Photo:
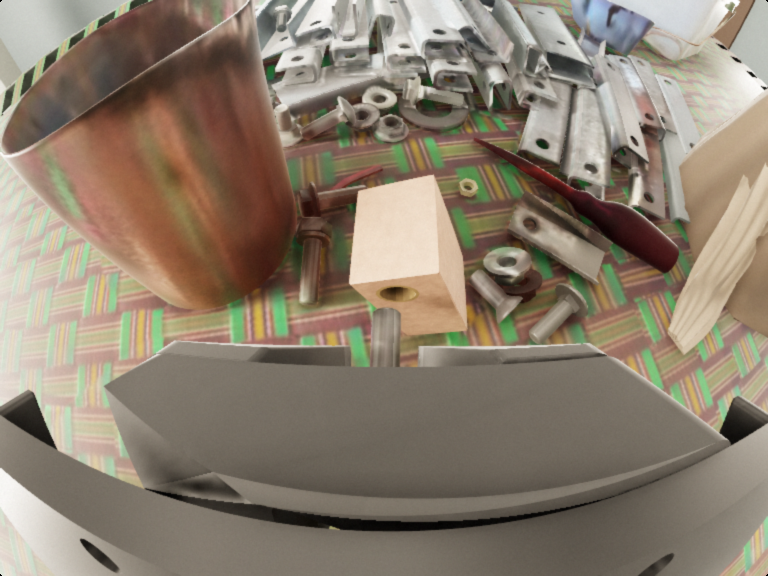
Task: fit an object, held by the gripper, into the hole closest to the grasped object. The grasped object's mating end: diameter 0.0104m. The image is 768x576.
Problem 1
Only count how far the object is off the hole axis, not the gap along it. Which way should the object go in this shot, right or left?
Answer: It should go right.
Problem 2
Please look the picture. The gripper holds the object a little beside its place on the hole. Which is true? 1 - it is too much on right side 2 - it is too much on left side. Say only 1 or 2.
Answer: 2
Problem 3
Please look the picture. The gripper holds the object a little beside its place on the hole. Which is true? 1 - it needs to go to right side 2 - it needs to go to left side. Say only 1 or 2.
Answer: 1
